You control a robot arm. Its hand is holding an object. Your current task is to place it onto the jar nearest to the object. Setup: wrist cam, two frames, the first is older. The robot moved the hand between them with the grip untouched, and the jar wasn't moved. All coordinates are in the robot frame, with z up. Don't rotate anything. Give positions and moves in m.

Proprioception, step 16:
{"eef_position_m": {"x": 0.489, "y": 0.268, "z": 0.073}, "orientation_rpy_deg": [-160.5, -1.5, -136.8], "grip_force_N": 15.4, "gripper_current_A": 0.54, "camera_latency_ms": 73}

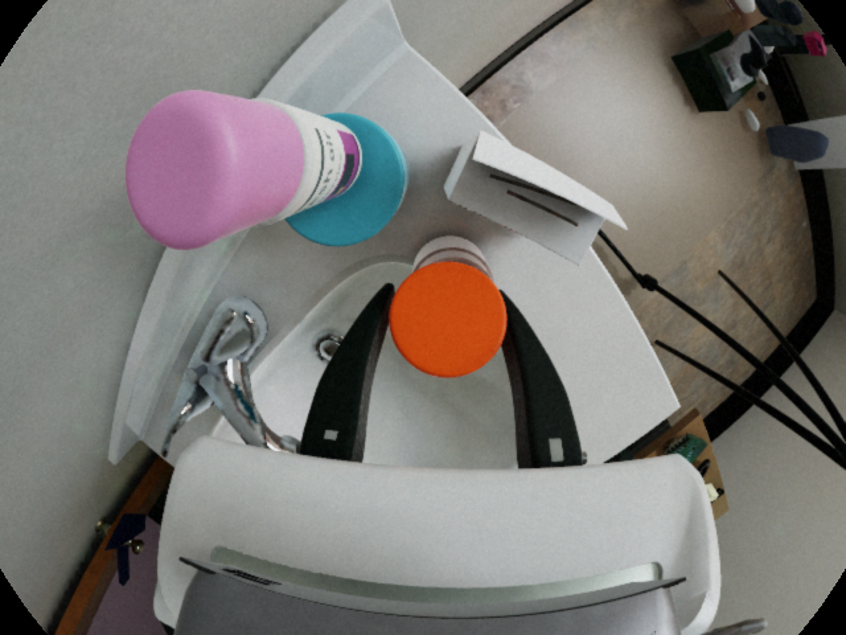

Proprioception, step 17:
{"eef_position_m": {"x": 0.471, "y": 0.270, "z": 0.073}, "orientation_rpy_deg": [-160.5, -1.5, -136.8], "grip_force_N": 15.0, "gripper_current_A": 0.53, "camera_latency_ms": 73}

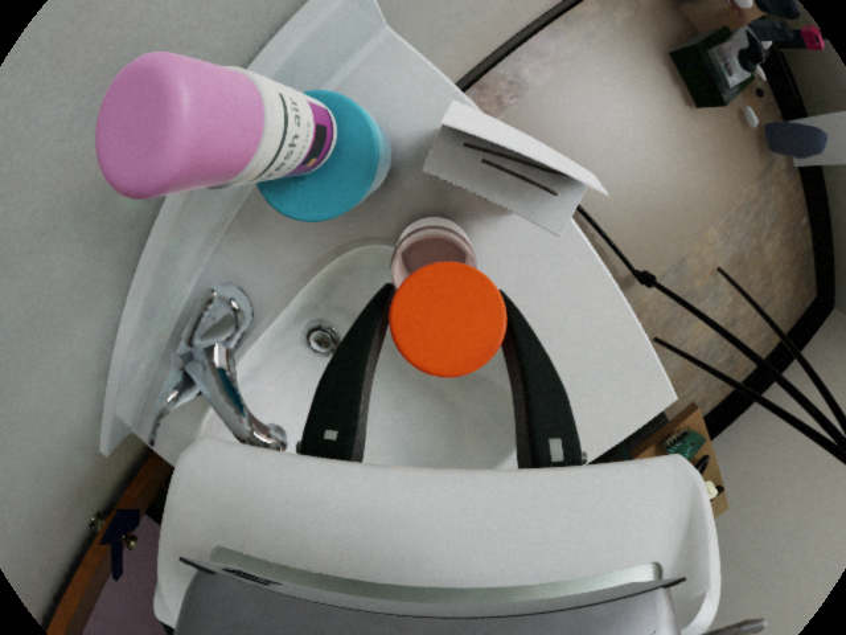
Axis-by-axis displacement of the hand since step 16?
{"x": -0.018, "y": 0.002, "z": 0.000}
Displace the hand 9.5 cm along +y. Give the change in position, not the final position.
{"x": 0.000, "y": 0.095, "z": 0.000}
